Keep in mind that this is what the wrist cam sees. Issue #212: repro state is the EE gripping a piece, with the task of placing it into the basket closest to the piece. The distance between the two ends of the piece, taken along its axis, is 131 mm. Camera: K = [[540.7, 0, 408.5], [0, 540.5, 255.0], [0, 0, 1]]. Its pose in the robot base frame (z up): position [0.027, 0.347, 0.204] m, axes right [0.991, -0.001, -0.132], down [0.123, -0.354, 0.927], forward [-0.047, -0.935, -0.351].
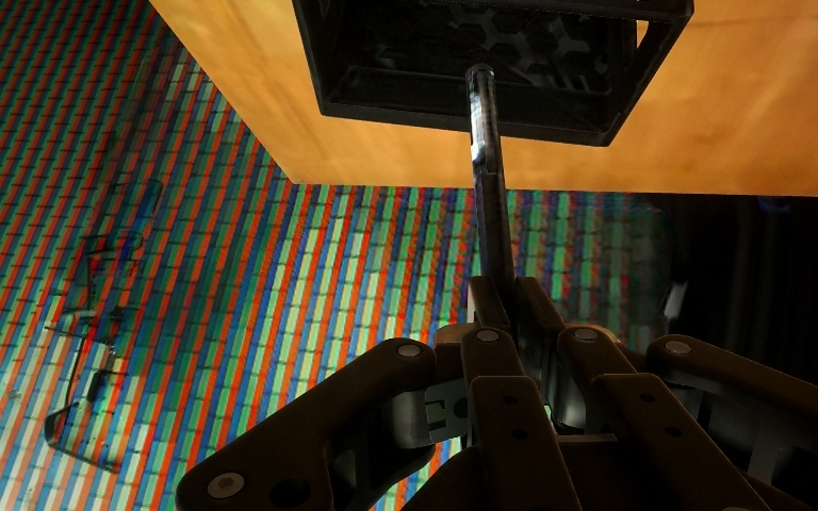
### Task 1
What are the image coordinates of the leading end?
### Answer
[479, 71]
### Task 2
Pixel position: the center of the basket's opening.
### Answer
[471, 68]
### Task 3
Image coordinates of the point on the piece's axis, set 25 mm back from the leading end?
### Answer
[484, 124]
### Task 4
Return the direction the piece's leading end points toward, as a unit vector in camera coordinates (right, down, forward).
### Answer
[-0.02, -0.91, 0.41]
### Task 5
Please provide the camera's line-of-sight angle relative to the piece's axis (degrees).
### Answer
48
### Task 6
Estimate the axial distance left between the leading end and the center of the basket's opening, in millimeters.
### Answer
1.1
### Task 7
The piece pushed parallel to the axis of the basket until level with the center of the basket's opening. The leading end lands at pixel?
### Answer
[479, 68]
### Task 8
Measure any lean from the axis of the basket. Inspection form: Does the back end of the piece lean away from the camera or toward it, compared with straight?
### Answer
The back end leans 3° toward the camera.
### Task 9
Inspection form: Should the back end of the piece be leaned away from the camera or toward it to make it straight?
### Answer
The back end should be leaned 3° away from the camera.
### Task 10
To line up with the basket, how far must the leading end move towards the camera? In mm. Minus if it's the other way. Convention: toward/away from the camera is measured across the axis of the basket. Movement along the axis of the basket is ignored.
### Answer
-0.2
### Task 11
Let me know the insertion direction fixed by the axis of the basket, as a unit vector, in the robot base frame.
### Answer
[0.00, 0.00, -1.00]
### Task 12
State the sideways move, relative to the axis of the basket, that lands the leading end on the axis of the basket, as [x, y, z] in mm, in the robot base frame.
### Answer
[-3.2, -0.3, 0.0]
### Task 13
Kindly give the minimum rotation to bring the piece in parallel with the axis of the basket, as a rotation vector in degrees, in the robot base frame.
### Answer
[3, -9, 0]
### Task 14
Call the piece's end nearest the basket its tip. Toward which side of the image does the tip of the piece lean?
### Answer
Left
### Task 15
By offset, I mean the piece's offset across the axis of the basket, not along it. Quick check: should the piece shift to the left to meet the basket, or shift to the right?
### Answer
It should shift to the left.
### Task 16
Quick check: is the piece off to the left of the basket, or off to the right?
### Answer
It's off to the right.
